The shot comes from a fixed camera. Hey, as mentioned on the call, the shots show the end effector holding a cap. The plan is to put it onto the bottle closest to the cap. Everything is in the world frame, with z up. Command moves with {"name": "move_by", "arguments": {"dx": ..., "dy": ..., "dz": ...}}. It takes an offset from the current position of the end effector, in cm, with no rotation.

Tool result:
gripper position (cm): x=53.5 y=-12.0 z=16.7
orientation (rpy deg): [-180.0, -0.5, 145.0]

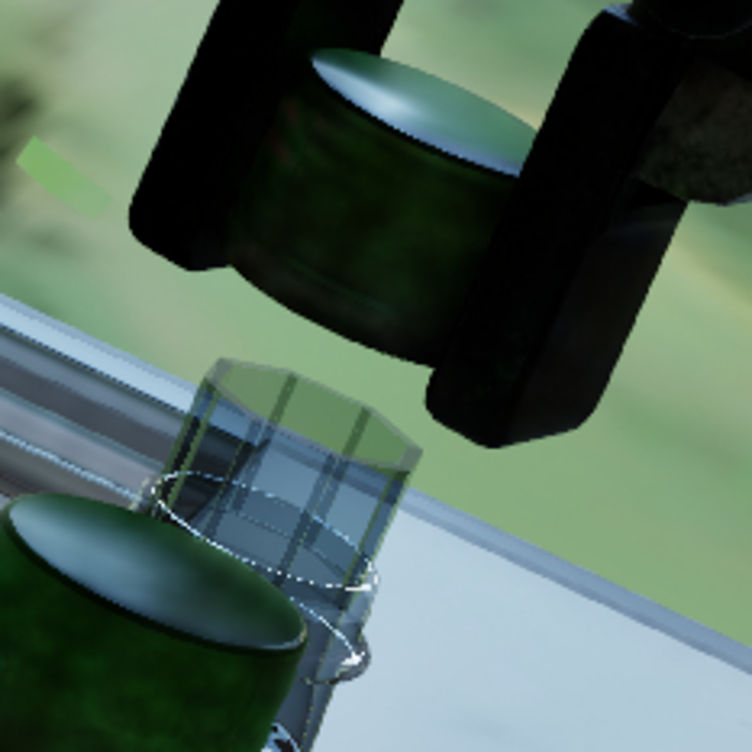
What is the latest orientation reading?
[-180.0, -0.5, 145.0]

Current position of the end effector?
x=53.5 y=-12.0 z=16.7

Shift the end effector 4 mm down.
{"name": "move_by", "arguments": {"dx": 0.0, "dy": 0.0, "dz": -0.4}}
